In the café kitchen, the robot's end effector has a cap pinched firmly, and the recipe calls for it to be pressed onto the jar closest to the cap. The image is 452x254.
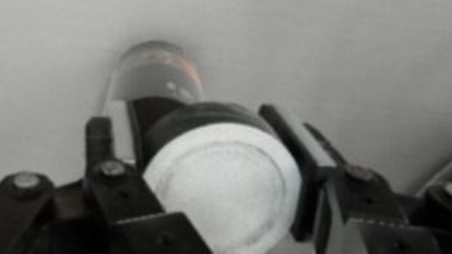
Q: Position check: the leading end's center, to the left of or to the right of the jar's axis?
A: Right

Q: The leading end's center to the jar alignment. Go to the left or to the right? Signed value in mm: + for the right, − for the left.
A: -14.5

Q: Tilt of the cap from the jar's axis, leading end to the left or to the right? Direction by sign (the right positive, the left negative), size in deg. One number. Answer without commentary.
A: -8

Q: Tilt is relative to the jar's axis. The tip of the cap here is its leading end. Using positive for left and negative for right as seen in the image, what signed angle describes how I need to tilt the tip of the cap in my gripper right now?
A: -8°

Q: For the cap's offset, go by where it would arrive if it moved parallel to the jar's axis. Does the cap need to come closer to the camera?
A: No.

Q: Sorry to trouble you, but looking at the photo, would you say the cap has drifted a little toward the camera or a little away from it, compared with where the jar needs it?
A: toward

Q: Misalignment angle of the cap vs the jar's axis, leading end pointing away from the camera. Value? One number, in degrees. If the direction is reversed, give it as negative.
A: -8

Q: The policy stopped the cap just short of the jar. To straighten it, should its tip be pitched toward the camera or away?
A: Its tip should be pitched away from the camera.

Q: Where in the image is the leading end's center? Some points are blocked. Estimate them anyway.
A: (207, 171)

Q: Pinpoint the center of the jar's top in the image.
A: (155, 155)

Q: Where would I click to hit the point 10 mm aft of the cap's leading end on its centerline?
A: (216, 193)

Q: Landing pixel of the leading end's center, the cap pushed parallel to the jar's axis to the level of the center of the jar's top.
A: (197, 126)
